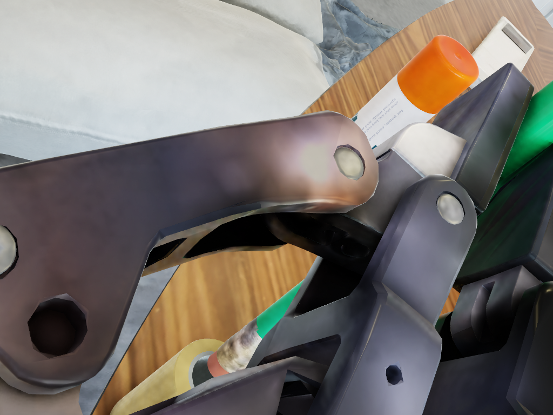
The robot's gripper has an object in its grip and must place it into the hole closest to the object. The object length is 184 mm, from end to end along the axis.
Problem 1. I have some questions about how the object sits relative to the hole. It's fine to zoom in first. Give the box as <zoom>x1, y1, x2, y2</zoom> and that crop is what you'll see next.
<zoom>160, 285, 290, 415</zoom>
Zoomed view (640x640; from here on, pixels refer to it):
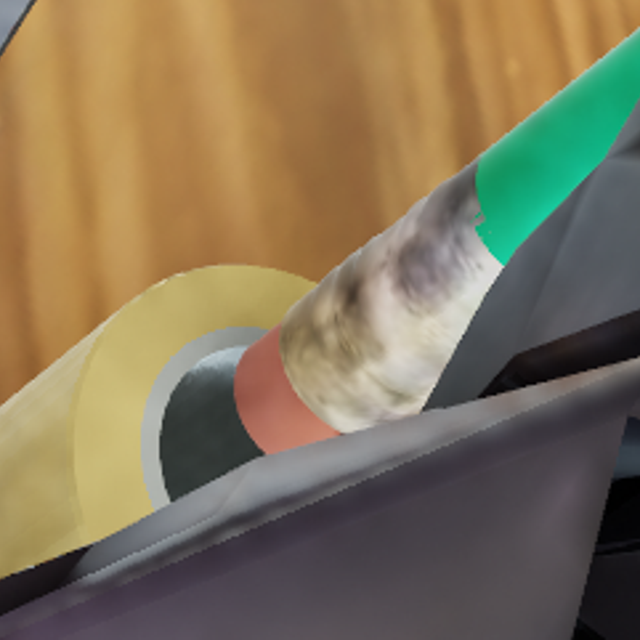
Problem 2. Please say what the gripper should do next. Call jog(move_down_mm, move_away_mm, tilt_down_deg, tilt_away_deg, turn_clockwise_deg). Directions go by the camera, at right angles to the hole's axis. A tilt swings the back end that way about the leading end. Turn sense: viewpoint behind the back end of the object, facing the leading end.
jog(2.3, -2.4, 2, -8, 0)
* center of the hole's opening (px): (270, 469)
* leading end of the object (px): (285, 411)
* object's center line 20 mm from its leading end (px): (475, 261)
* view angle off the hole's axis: 33 degrees
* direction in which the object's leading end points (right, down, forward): [-0.60, 0.57, 0.56]
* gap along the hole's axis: 1.1 mm
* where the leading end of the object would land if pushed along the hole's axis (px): (277, 417)
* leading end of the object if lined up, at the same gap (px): (279, 463)
